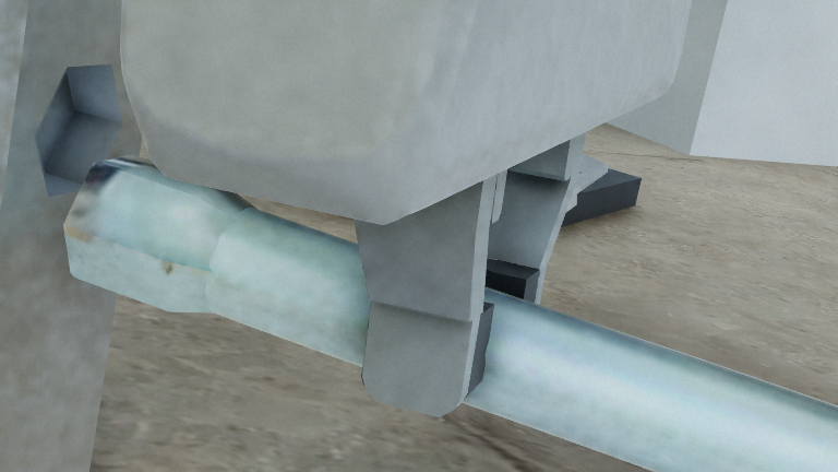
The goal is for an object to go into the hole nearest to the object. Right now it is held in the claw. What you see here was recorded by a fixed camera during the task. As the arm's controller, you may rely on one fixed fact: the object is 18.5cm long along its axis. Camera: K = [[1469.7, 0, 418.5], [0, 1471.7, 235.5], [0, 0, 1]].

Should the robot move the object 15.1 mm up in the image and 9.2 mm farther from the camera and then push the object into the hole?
Not yet. Tilt the object's tail end 4 degrees closer to the camera, pivoting on its leading end. Then make that move, and push it straight in.
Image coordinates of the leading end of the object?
[98, 213]
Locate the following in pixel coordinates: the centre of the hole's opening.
[80, 129]
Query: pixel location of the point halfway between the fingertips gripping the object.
[451, 378]
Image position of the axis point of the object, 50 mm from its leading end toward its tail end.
[325, 293]
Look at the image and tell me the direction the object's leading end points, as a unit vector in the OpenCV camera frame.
[-0.91, -0.31, 0.27]
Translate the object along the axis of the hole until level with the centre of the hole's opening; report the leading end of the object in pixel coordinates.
[33, 192]
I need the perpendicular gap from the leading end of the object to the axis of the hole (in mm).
17.7 mm
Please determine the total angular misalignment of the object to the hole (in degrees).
4 degrees
